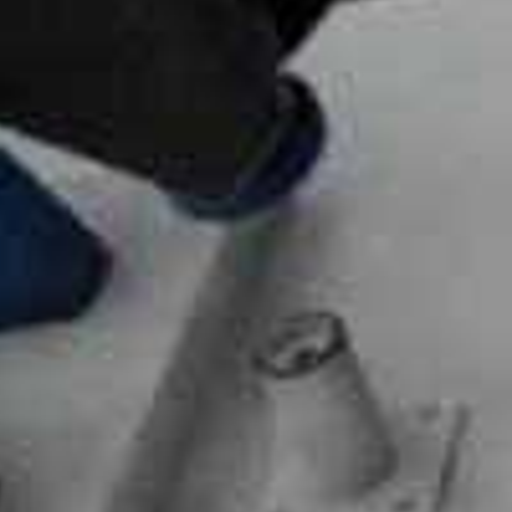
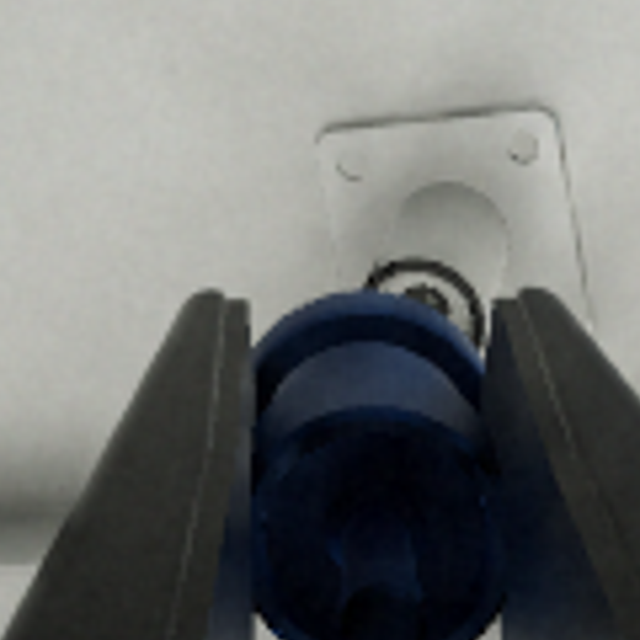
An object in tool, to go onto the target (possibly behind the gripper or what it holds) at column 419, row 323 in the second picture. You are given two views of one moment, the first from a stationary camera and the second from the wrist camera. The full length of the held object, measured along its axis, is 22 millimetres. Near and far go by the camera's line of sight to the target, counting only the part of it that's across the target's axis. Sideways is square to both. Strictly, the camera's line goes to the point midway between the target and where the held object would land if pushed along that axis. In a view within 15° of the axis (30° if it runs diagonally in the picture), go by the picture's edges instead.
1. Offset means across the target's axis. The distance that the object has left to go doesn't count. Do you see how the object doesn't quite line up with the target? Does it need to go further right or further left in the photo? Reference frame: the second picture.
It needs to go further right.

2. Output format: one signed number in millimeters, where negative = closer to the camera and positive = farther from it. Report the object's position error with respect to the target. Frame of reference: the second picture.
-2.6

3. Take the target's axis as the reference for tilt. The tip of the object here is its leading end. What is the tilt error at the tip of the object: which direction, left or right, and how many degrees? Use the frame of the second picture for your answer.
Left, 10.7°

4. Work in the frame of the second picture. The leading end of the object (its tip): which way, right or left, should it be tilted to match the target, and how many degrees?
Right, 10.7°

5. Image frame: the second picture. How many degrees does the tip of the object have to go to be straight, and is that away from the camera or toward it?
6.8°, toward the camera
